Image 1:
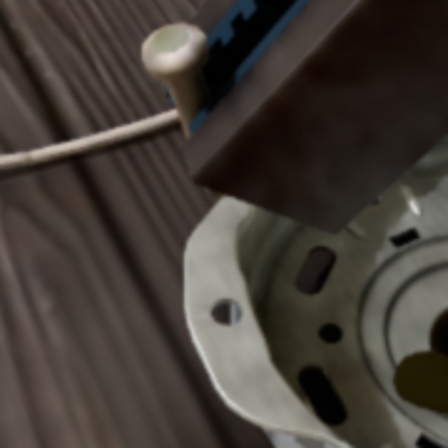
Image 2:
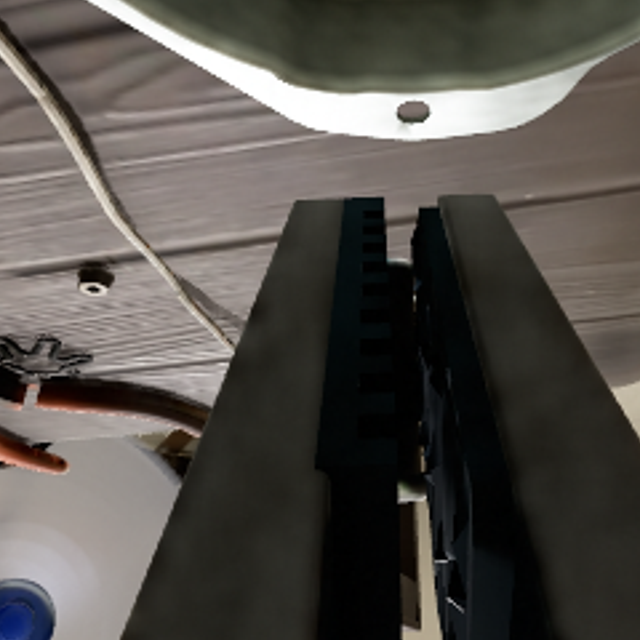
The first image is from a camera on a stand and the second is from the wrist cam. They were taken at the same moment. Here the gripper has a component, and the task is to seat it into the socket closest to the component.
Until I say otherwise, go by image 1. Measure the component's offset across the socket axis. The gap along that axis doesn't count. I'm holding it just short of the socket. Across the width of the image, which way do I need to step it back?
To the right.

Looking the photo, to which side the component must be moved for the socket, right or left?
Right

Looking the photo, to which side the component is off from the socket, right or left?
Left

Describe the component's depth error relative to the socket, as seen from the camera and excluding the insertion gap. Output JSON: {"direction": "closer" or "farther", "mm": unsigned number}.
{"direction": "farther", "mm": 2.8}

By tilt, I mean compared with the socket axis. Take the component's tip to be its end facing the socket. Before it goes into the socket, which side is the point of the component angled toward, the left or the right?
It's angled toward the right.

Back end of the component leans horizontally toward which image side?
Left

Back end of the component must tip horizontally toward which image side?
Right

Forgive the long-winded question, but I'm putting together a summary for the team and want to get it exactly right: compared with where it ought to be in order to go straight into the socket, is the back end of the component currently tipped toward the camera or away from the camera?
Toward

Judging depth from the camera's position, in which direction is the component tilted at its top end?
Toward the camera's position
